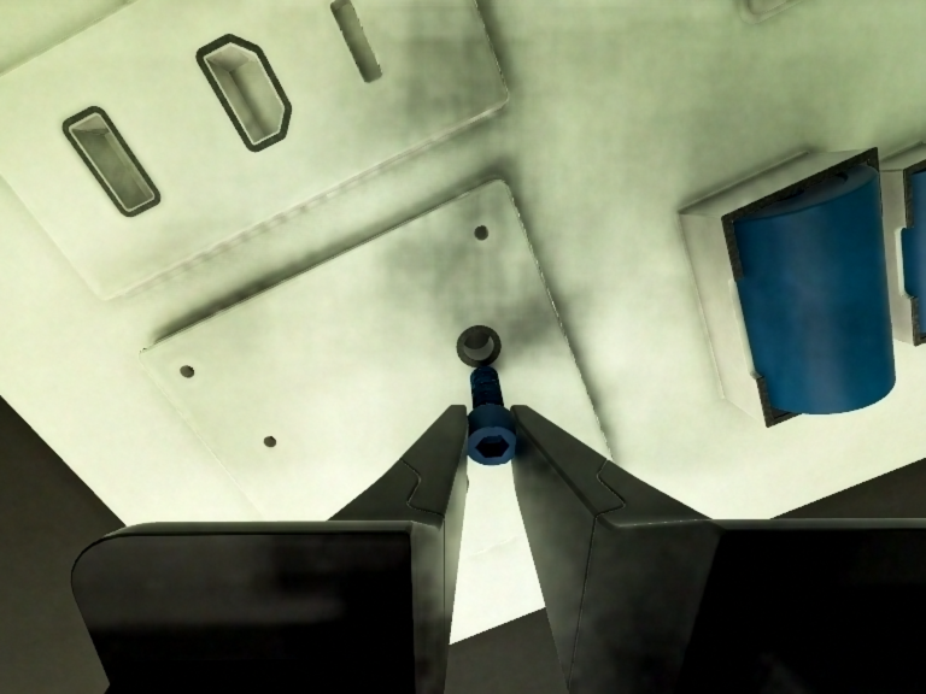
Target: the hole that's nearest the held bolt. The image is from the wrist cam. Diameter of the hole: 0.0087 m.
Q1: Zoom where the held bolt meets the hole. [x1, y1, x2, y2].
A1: [390, 280, 550, 440]
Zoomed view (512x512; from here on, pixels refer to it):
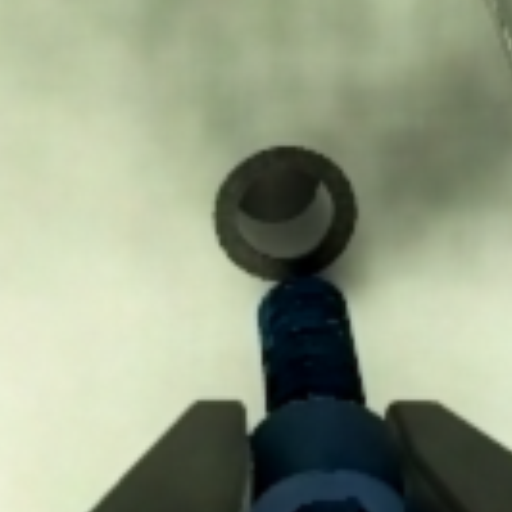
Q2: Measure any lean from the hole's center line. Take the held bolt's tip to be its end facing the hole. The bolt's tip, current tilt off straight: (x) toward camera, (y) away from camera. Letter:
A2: x
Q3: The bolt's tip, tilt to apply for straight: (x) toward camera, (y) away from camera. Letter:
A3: y
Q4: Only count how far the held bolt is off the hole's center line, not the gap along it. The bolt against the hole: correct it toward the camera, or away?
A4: toward the camera
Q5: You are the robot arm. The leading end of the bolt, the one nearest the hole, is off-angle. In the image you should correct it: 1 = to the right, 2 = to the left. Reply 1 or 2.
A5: 2
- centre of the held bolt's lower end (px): (302, 311)
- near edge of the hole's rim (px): (271, 171)
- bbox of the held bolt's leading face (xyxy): [256, 272, 347, 347]
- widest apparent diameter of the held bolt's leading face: 91 px
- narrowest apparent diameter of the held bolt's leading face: 74 px
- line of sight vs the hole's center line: 21°
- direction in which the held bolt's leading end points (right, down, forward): [-0.02, -0.50, 0.87]
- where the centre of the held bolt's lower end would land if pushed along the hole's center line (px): (299, 301)
